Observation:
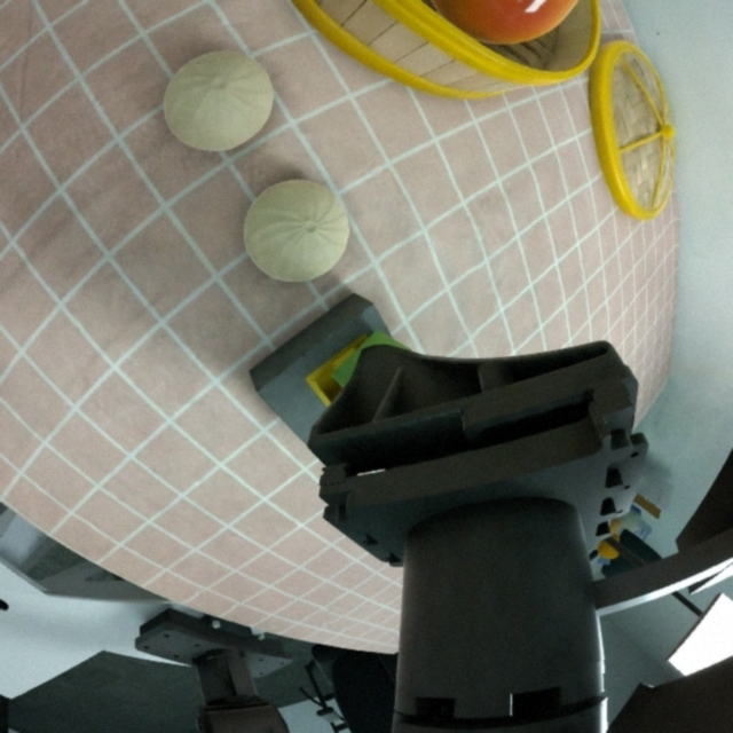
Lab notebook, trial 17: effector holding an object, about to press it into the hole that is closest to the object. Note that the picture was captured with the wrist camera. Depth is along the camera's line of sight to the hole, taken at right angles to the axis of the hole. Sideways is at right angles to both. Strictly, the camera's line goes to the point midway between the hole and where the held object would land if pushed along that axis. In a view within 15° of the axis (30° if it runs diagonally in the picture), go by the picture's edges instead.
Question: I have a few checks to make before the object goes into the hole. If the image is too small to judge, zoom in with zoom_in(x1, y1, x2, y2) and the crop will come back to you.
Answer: zoom_in(270, 260, 450, 440)
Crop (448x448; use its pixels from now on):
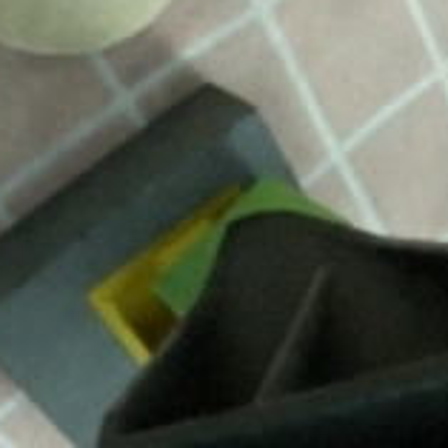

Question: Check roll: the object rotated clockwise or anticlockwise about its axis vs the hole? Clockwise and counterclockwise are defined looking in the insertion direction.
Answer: anticlockwise

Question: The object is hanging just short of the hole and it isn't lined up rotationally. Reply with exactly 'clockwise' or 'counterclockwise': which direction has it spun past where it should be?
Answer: counterclockwise

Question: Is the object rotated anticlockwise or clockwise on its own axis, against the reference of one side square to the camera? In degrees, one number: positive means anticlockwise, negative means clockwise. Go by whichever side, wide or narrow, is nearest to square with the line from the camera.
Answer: -5

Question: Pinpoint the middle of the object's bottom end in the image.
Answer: [251, 276]

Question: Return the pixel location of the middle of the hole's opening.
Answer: [205, 301]

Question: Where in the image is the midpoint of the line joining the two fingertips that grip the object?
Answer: [288, 269]

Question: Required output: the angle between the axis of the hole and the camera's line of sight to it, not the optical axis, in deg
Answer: 35 degrees

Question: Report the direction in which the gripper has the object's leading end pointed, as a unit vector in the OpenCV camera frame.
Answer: [-0.43, -0.38, 0.82]

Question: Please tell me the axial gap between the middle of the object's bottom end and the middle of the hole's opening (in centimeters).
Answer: 0.75 cm
